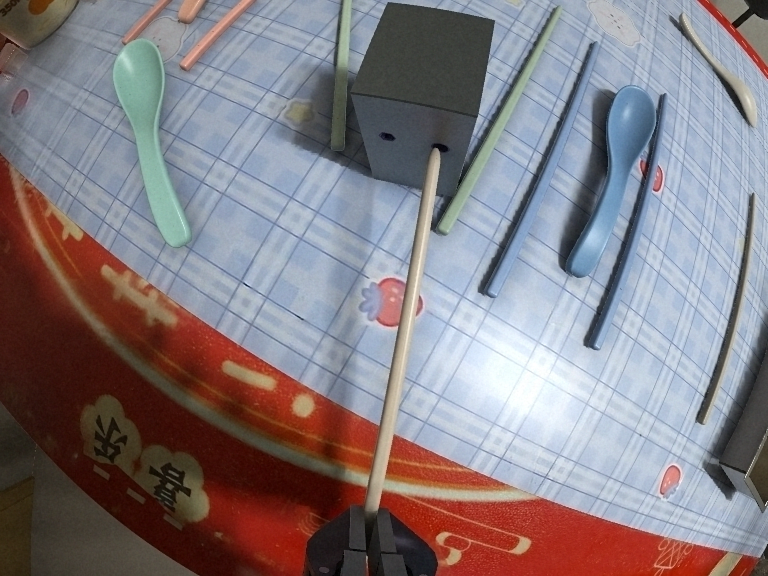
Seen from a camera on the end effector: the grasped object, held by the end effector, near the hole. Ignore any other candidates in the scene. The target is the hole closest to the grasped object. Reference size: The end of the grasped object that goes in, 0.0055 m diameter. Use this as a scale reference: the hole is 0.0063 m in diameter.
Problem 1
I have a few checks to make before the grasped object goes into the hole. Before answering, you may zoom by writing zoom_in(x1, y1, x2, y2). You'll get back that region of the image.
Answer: zoom_in(390, 130, 490, 230)
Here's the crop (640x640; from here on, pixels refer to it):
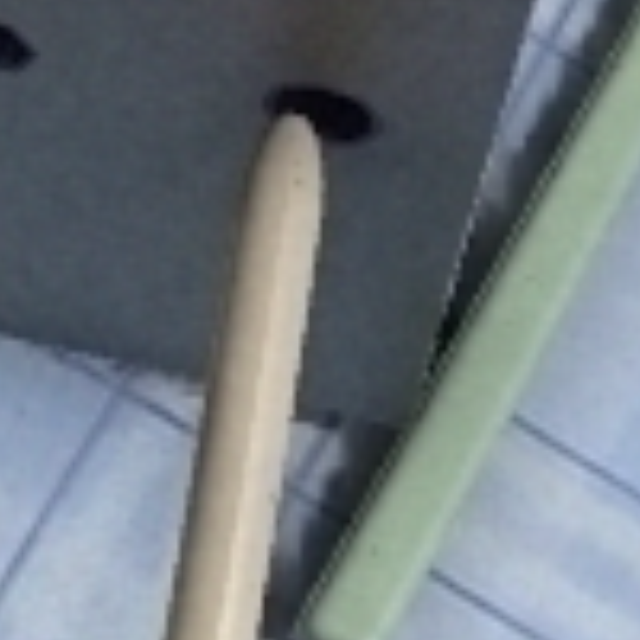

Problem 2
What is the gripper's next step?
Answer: Tilt the grasped object's back end 5° left and 7° towards the camera, pivoting on its leading end. Move the grasped object 1.7 mm right. Then slide it straight in.

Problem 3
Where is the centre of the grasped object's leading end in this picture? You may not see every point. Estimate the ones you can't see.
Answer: (293, 114)

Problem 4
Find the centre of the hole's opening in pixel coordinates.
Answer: (322, 114)

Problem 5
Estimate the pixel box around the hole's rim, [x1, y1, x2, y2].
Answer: [272, 87, 372, 140]

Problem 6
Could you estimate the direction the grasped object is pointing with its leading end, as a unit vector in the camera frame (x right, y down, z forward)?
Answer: [0.17, -0.98, -0.04]

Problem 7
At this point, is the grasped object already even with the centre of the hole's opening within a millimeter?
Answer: Yes

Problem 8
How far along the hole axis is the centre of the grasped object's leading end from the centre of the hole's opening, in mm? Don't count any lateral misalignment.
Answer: 0.3 mm

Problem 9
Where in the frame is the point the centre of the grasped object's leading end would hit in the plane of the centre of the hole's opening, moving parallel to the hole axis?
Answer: (294, 110)

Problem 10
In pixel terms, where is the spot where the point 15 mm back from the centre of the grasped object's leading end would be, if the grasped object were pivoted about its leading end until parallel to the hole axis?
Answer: (241, 324)

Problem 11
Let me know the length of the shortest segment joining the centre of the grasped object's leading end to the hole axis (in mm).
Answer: 1.8

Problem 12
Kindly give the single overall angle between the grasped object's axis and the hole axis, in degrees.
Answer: 9
